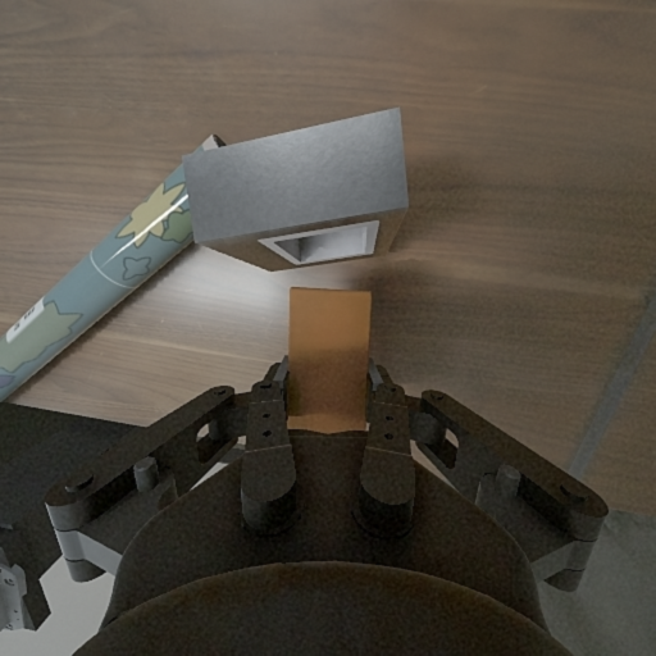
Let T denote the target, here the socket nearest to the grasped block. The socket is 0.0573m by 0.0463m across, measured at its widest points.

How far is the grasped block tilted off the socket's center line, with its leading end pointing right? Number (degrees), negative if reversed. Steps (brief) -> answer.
Leading end at (330, 291)
50 mm back along its center line: (325, 373)
If it were straight, that would be at (339, 373)
The difference has a component of 14.3 px left
At about 1.62 px/mm, that's 14.3 / 1.62 = 8.8 mm
Its back end leans asin(8.8 / 50) = 10° that way, so its leading end points right
So: 10

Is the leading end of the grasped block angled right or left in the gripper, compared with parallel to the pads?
Right

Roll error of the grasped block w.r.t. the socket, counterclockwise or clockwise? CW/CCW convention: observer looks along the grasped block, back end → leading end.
Clockwise
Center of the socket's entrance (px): (326, 248)
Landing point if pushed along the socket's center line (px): (325, 248)
